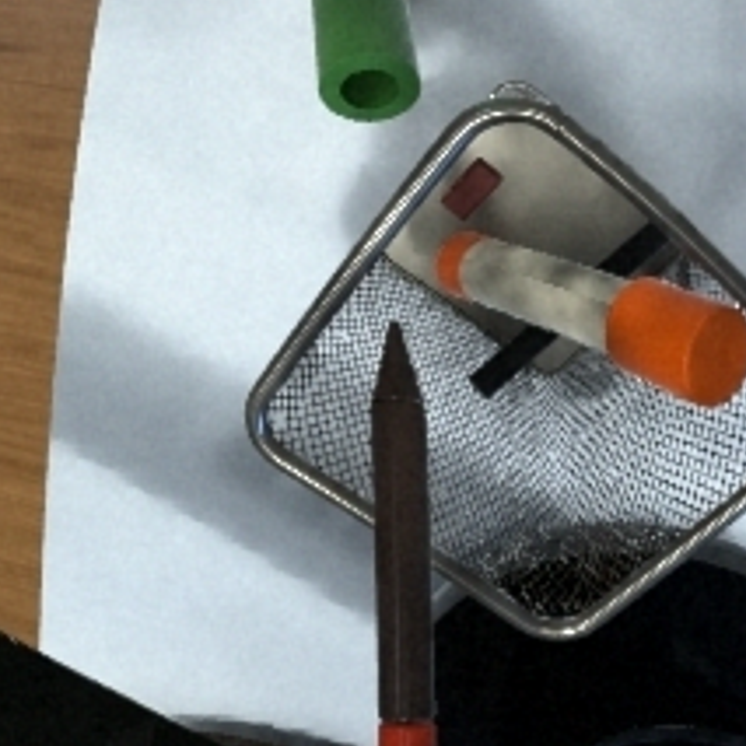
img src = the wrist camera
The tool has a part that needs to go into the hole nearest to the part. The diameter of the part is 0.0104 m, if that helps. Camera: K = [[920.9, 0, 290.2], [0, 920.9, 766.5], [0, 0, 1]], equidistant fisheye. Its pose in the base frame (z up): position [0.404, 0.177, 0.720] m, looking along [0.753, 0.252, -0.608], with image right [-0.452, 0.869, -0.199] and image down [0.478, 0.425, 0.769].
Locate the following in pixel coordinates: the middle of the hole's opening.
(370, 89)
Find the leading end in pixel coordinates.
(394, 322)
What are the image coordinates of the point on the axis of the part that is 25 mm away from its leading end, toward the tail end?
(399, 450)
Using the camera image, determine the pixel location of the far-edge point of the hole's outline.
(372, 109)
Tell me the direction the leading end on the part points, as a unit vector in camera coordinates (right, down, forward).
[-0.03, -0.99, -0.14]
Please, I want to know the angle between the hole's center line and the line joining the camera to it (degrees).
44
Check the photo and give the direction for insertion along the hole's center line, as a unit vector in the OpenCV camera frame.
[-0.03, -1.00, 0.07]
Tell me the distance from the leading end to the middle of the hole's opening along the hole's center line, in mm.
62.7
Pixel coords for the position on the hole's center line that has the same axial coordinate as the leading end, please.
(392, 319)
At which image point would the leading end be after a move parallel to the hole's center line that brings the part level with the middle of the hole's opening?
(371, 93)
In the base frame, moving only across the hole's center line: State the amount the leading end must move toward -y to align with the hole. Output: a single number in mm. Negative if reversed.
0.7
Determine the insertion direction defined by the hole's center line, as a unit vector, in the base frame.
[-0.41, -0.43, -0.80]
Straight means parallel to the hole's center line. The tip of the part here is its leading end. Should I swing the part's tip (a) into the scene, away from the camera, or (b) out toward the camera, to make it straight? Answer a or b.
a
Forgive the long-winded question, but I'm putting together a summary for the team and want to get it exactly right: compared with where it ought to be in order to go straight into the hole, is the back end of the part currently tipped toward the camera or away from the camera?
Away
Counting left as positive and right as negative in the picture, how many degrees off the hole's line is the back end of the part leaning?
2°
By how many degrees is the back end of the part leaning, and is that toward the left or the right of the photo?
2°, toward the left.
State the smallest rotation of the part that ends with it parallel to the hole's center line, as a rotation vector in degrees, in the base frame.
[6, -10, 3]
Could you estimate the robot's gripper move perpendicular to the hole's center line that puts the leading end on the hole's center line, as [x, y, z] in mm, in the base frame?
[-0.8, -0.7, 0.8]
